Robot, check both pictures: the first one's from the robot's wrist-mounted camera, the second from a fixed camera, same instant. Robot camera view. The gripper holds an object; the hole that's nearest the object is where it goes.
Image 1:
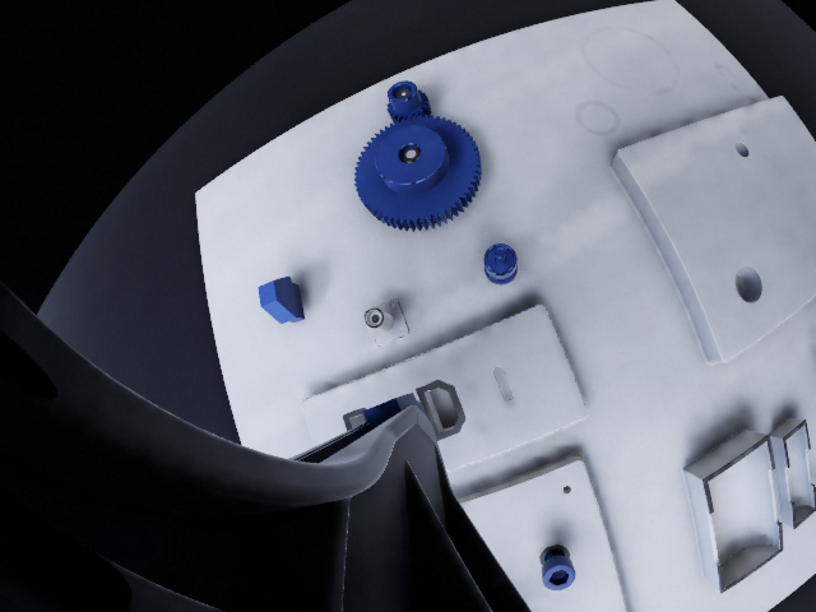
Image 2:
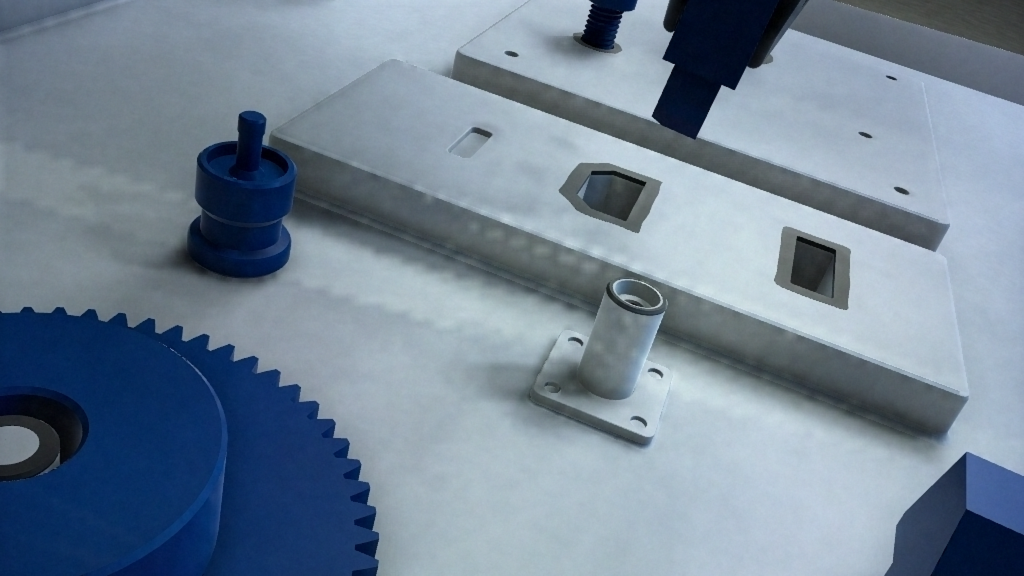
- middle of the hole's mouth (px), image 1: [441, 408]
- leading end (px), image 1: [418, 421]
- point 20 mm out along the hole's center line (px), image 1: [432, 414]
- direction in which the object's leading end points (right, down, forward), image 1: [0.33, 0.12, 0.94]
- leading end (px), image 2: [678, 114]
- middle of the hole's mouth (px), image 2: [611, 192]
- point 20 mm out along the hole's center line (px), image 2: [646, 87]
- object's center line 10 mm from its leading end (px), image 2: [703, 60]
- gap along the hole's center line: 17.1 mm
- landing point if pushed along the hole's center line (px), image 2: [646, 202]
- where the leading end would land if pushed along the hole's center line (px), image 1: [427, 416]
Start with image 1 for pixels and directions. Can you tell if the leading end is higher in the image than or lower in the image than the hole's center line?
lower
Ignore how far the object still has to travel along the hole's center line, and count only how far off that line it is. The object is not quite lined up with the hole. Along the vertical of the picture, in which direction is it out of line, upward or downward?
Downward
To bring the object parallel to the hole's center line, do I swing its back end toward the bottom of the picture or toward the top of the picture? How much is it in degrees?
2.9 deg up
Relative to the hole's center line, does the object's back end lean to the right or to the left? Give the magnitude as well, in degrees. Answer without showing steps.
4.3 deg left
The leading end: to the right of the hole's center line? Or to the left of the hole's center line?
left
